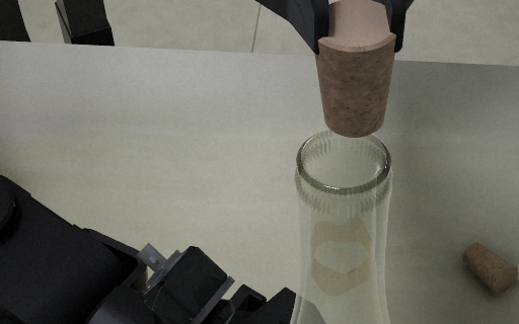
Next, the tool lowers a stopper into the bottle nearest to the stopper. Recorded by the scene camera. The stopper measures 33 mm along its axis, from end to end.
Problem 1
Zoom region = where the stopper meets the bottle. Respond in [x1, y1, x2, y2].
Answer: [220, 0, 510, 290]
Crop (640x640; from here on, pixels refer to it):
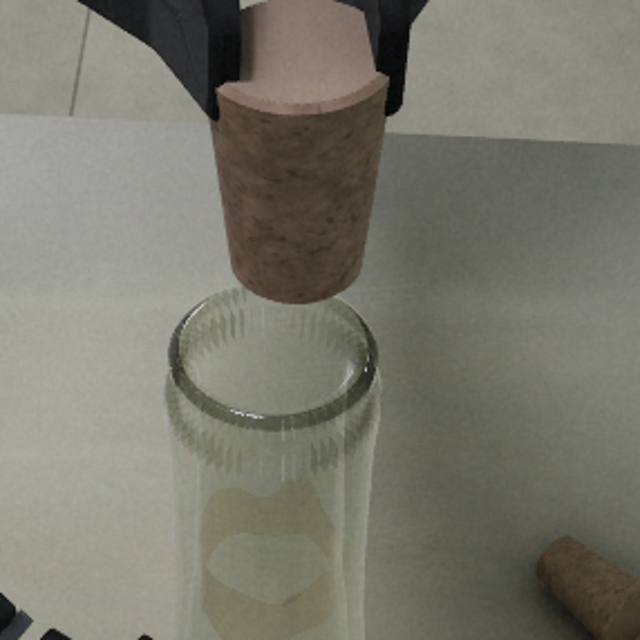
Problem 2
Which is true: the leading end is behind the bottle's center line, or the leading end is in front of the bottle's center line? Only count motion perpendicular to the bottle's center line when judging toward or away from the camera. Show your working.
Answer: Leading end at x=296, y=264, bottle at x=272, y=347
Gap along the axis ≈ 13.6 mm
Pushed straight in, it lands at x=293, y=339
Its miss has a component of 8.6 px away from the viewer
Scale that way ≈ 5.35 px/mm
Offset = 8.6 / 5.35 = 1.6 mm
So: Behind
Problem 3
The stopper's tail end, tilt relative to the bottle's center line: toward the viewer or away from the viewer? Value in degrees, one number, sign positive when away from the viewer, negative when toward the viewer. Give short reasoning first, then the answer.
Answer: If it were straight, the stopper would be seen about 47° from end-on
It's seen about 48° from end-on
Its tail end leans 48 - 47 = 1° away from the viewer, so its leading end points toward the viewer
So: +1
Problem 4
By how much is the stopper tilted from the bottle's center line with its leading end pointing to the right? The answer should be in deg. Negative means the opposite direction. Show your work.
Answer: Leading end at x=296, y=264
30 mm back along its center line: x=298, y=72
If it were straight, that would be at x=303, y=76
The difference has a component of 5.7 px to the left
At about 8.57 px/mm, that's 5.7 / 8.57 = 0.7 mm
Its tail end leans asin(0.7 / 30) = 1° that way, so its leading end points to the right
So: +1
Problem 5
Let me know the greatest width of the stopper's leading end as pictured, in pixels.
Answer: 133 px
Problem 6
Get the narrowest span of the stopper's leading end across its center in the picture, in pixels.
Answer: 87 px
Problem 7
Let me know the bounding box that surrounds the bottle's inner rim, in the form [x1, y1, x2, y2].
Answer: [189, 290, 356, 408]
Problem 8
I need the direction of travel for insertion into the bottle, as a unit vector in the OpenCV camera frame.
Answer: [0.05, 0.70, 0.71]
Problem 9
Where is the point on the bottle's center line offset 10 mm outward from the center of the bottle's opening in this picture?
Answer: x=274, y=292
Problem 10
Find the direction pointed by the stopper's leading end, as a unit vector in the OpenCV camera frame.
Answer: [0.07, 0.72, 0.69]
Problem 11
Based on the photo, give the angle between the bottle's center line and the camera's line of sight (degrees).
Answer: 45°
